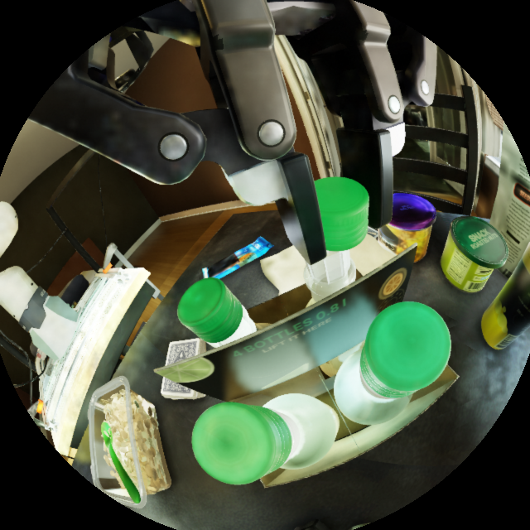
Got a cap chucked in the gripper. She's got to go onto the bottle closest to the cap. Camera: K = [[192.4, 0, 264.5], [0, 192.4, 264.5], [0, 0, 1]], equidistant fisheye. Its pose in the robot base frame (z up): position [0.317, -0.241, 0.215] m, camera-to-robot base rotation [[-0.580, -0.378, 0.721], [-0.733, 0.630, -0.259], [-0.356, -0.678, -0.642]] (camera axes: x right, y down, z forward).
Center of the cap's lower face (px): (336, 229)

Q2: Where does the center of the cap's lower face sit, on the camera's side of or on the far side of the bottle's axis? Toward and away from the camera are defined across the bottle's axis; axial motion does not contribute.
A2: Far side

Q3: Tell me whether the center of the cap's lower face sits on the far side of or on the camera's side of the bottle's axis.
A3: Far side

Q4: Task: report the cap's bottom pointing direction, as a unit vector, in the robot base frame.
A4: [0.15, -0.07, -0.99]
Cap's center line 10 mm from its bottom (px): (334, 210)
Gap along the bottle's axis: 3.6 mm
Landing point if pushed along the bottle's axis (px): (337, 236)
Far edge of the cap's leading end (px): (331, 210)

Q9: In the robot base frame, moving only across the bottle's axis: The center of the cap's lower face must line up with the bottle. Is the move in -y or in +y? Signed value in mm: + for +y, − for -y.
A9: 6.2
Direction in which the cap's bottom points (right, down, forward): [0.31, 0.57, 0.76]

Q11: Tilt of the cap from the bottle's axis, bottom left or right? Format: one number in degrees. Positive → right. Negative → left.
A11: -4

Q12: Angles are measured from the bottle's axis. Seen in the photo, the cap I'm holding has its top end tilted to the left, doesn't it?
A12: No

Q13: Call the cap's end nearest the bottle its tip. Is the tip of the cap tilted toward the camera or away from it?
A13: away

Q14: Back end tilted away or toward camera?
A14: toward
